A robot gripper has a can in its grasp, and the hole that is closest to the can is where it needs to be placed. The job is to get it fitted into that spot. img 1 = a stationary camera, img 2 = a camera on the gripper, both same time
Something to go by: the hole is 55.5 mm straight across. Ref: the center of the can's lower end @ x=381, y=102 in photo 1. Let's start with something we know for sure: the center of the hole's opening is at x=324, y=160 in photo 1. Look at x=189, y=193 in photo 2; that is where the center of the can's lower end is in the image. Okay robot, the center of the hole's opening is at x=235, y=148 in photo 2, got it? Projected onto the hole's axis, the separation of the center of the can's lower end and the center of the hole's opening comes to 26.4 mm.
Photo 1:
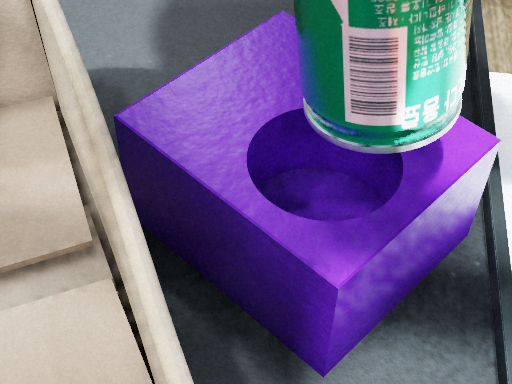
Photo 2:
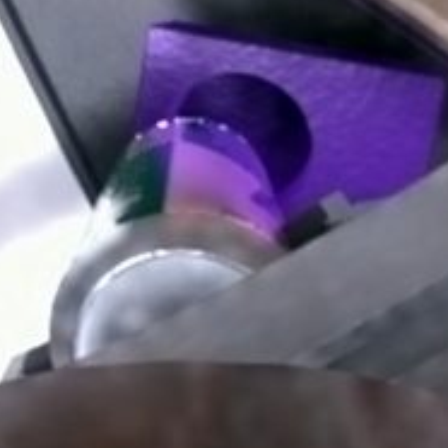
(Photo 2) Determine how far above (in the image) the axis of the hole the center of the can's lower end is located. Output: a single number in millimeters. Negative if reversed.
-10.9
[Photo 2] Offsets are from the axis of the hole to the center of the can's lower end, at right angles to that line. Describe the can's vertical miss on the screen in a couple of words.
Too far down
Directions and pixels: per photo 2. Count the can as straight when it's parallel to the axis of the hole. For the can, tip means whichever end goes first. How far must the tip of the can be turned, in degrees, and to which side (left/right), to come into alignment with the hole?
8 degrees, right
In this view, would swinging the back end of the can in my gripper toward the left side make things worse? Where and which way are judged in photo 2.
No
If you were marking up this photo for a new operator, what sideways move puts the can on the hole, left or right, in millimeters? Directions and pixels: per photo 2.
Right, 12.7 mm
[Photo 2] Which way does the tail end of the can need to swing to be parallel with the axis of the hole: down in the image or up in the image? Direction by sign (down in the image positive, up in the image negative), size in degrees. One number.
0
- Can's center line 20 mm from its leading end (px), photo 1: x=381, y=52
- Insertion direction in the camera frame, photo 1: [-0.02, 0.66, 0.75]
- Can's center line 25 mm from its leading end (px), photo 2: x=188, y=212
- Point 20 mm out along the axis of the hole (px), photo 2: x=229, y=159
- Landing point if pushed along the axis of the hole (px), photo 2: x=200, y=177
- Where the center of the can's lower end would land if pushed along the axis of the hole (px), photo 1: x=371, y=157
